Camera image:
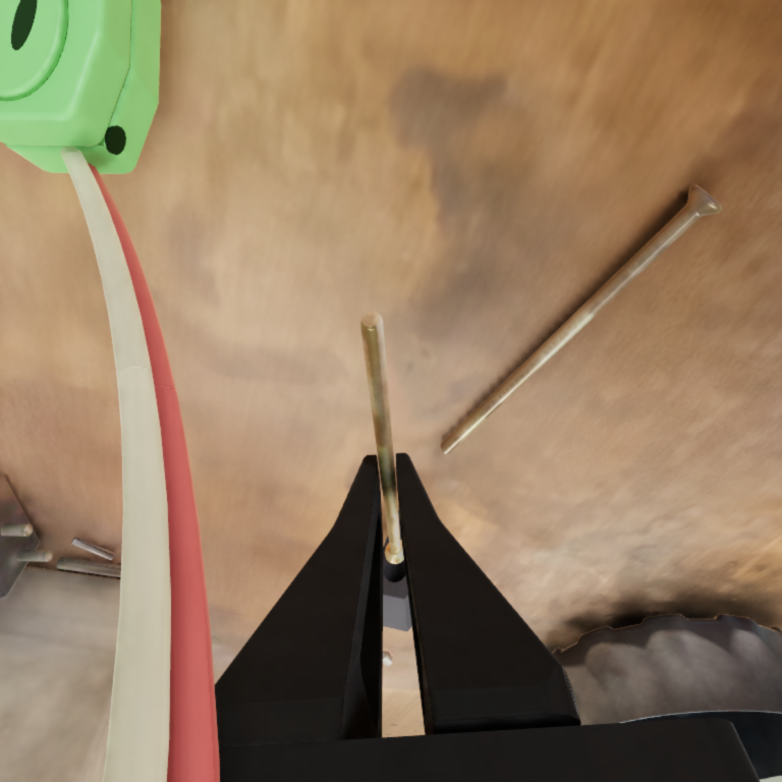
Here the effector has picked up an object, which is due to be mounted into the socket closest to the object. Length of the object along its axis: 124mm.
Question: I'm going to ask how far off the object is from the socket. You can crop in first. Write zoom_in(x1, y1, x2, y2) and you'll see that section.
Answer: zoom_in(290, 470, 470, 650)
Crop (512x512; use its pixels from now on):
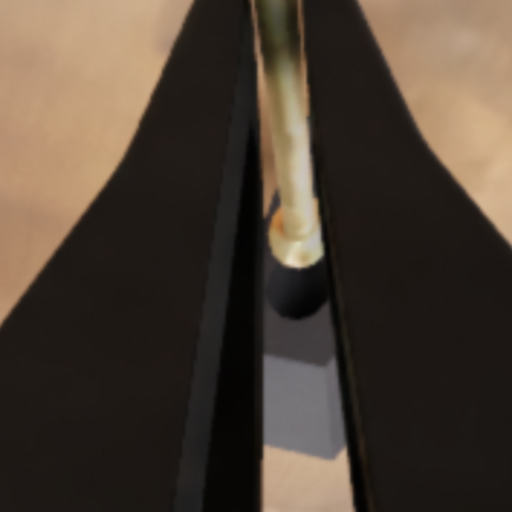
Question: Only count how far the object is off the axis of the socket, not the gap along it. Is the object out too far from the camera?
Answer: No
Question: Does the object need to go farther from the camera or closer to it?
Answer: Farther from the camera, by 3.6 mm.
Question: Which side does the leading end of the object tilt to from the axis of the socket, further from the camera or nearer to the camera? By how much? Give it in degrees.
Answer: 13° further
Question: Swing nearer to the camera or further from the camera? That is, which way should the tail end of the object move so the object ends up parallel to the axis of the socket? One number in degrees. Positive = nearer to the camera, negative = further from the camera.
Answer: -13
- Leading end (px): (300, 234)
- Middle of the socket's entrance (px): (299, 286)
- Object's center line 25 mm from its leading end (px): (293, 164)
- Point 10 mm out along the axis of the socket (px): (295, 247)
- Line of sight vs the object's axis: 18°
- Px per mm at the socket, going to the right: 7.1
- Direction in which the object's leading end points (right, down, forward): [0.04, 0.58, 0.81]
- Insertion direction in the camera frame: [0.06, 0.75, 0.66]
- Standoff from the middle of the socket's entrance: 19.0 mm
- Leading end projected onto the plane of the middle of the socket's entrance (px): (307, 309)
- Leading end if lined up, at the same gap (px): (291, 211)
